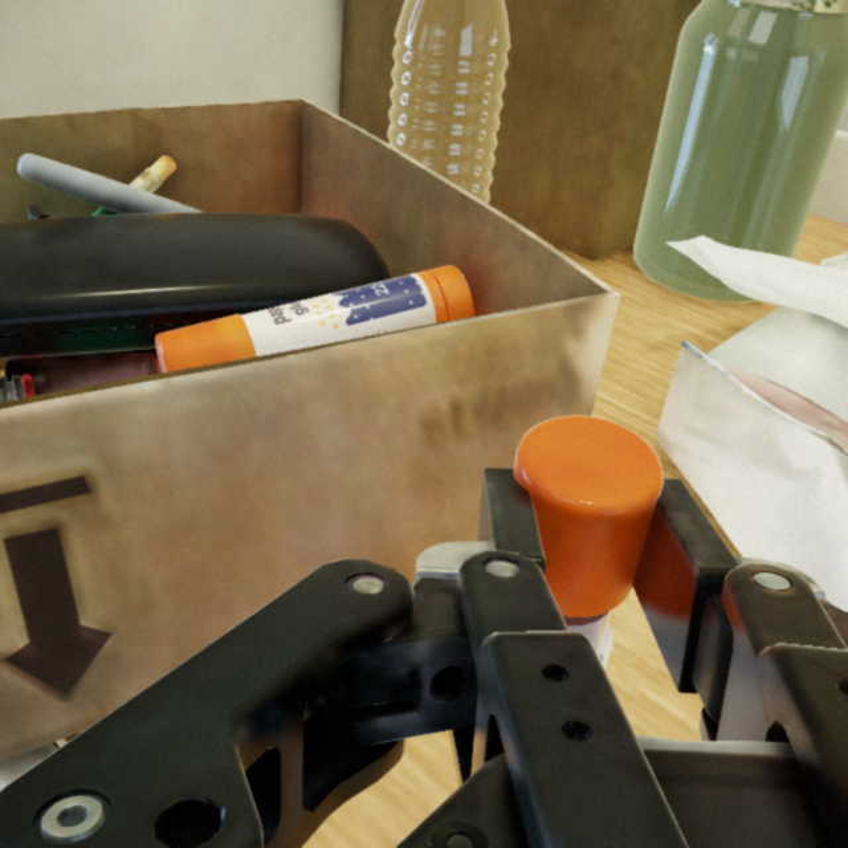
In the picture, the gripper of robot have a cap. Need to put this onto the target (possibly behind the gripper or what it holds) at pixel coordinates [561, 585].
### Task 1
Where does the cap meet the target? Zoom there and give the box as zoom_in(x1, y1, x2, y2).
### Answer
zoom_in(440, 370, 710, 640)
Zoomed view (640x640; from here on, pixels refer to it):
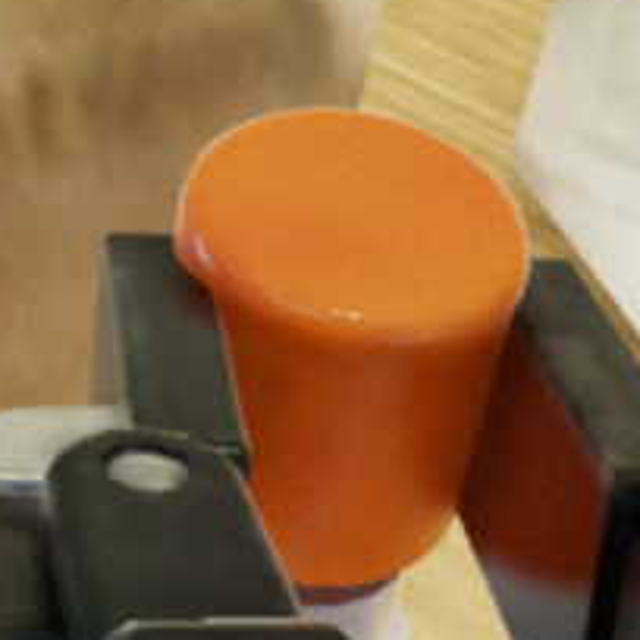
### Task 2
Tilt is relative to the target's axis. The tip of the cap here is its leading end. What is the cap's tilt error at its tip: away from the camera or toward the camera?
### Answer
The tip is off by 6° away from the camera.
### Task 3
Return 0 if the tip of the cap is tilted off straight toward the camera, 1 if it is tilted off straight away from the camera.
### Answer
1
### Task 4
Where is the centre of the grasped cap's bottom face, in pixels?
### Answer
(299, 460)
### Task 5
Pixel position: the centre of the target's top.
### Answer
(287, 511)
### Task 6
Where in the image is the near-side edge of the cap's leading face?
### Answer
(269, 581)
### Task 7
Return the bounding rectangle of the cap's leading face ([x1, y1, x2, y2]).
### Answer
[139, 345, 459, 588]
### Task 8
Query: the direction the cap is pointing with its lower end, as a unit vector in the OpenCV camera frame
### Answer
[-0.06, 0.77, 0.64]
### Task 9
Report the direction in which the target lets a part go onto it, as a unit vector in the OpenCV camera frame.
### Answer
[-0.09, 0.82, 0.56]
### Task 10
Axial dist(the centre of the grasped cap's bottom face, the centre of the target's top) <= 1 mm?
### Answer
No
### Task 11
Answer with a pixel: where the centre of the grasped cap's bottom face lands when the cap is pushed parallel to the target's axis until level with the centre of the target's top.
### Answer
(286, 511)
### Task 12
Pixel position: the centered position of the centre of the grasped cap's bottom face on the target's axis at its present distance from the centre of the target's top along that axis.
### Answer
(300, 459)
